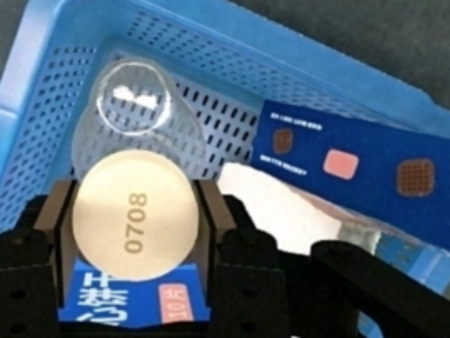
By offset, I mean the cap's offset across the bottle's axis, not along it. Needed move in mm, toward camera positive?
-2.9 mm

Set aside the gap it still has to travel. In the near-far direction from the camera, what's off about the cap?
It's too near the camera.

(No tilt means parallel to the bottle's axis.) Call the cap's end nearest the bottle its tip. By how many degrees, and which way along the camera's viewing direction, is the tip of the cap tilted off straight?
4° away from the camera

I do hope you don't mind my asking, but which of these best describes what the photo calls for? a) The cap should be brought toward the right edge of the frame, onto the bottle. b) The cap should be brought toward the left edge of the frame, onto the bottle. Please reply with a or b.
a
